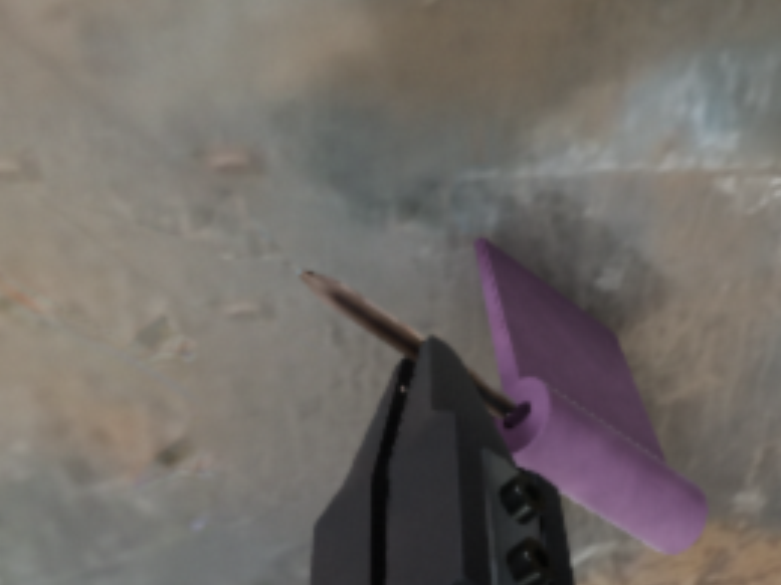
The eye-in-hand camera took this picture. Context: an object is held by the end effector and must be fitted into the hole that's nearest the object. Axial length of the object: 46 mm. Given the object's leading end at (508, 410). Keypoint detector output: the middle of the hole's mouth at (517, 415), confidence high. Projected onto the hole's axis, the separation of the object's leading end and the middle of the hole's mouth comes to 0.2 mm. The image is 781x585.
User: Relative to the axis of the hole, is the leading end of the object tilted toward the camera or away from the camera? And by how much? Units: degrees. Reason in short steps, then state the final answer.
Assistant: If it were straight, the object would be seen about 53° from end-on
It's seen about 56° from end-on
Its tail end leans 56 - 53 = 3° away from the camera, so its leading end points toward the camera
=> 3 deg toward
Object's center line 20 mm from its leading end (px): (423, 353)
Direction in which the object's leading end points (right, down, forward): [0.74, 0.56, 0.38]
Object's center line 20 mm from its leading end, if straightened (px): (425, 357)
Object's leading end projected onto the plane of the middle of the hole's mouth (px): (509, 411)
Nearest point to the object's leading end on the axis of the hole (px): (516, 415)
